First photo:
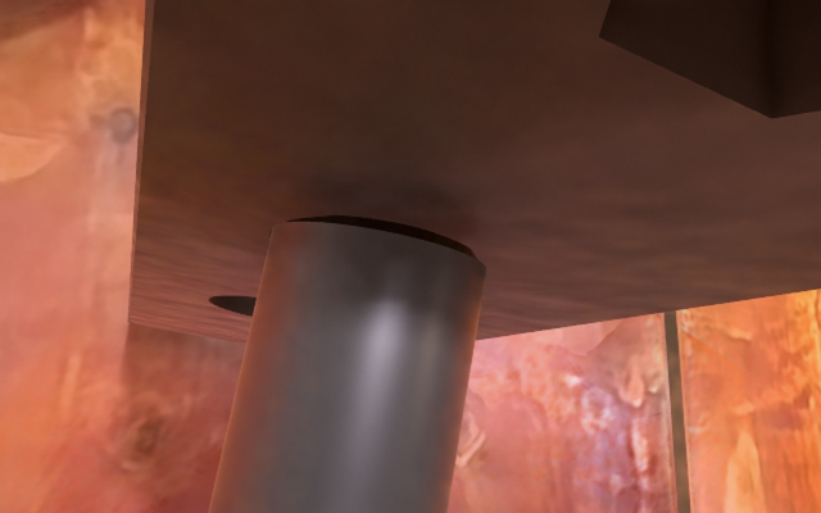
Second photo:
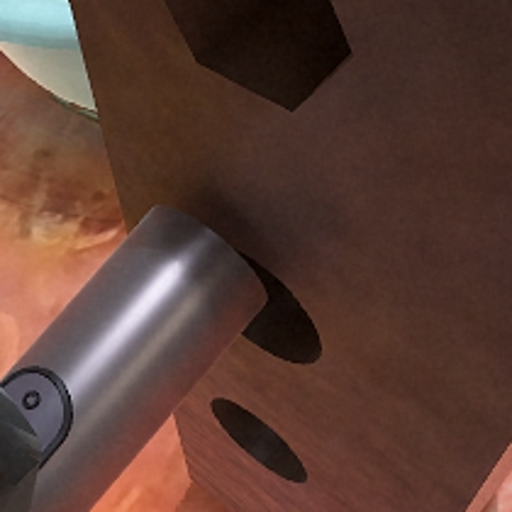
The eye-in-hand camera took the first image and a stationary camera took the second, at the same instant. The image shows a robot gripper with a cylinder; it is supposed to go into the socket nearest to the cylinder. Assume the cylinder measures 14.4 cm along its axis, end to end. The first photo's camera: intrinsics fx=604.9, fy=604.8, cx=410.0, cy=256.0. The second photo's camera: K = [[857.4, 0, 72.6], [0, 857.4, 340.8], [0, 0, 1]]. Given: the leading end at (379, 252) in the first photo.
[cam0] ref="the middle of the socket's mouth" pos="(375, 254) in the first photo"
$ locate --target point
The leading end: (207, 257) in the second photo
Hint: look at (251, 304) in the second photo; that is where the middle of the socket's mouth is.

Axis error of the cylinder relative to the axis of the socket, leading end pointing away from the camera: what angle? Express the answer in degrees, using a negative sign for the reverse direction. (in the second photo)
-6
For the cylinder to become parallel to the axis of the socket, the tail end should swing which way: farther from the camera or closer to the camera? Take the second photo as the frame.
closer
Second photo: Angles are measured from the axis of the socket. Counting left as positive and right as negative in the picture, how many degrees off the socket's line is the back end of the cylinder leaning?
-3°
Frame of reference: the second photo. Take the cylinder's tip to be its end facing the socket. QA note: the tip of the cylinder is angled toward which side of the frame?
Left
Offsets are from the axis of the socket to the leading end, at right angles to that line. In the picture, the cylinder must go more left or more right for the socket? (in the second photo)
More right
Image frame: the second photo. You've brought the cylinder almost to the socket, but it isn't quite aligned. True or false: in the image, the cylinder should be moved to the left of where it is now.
False
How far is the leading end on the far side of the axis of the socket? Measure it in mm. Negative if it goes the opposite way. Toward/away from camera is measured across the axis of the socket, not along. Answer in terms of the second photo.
-11.9
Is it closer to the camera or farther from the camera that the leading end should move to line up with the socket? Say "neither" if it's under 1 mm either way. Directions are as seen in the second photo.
farther
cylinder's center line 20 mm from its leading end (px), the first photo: (342, 447)
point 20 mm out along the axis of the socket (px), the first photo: (351, 409)
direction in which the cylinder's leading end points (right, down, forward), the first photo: [0.18, -0.97, 0.17]
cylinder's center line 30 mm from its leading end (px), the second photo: (79, 405)
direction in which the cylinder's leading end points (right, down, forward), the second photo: [0.65, -0.75, 0.12]
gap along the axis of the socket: 4.1 mm
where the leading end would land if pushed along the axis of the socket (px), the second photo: (225, 238)
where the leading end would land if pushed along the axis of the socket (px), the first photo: (385, 215)
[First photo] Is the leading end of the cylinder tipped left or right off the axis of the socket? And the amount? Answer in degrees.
right, 2°
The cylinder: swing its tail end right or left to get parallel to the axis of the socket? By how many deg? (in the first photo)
right, 2°
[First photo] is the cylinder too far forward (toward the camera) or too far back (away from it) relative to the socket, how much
too far forward, 15.7 mm
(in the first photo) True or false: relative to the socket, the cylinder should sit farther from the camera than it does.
True
